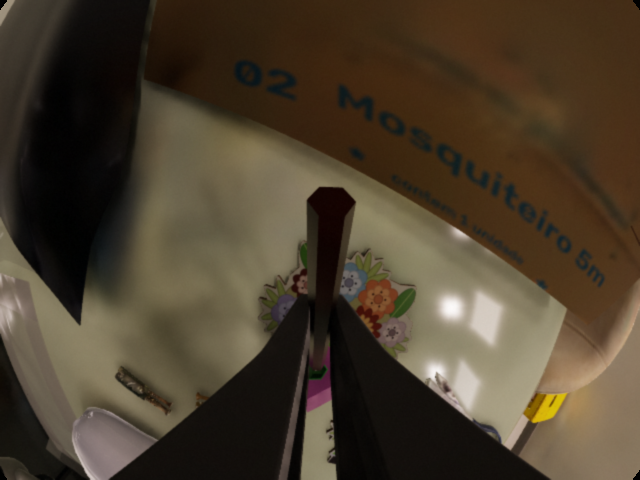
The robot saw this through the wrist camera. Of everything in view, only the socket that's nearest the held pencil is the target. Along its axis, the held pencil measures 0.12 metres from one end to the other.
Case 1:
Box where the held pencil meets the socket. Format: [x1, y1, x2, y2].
[270, 310, 370, 410]
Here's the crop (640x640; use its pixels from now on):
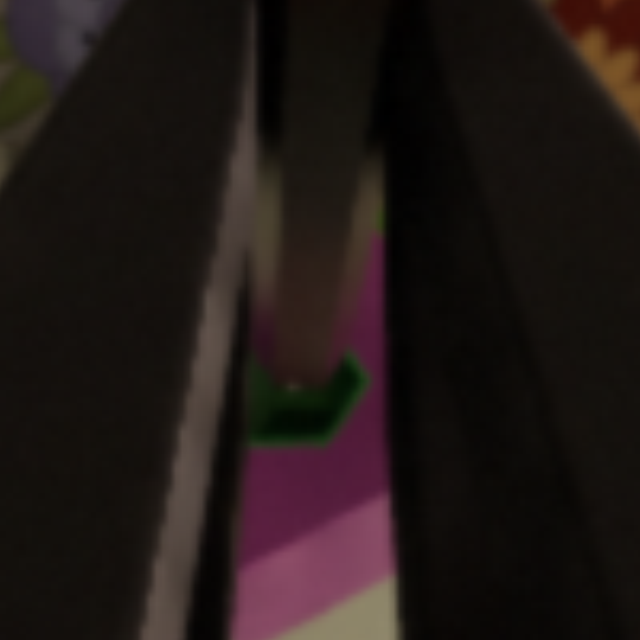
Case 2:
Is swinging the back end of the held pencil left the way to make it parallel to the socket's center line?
Yes
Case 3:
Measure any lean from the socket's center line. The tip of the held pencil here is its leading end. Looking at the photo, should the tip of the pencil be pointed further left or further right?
It should be pointed further right.
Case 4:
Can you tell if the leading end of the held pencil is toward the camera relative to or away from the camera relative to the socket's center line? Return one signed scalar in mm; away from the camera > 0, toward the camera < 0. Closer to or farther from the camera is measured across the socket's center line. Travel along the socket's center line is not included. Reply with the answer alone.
-0.4
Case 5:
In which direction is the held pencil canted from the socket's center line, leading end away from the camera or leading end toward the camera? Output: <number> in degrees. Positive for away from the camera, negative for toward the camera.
9
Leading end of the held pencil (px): (295,383)
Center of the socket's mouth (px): (291,383)
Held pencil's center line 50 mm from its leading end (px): (312,210)
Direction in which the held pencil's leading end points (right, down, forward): [-0.03, 0.63, 0.78]
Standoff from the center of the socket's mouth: 1.0 mm
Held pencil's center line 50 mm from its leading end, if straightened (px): (250,100)
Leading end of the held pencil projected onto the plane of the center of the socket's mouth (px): (296,387)
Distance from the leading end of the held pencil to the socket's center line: 0.6 mm
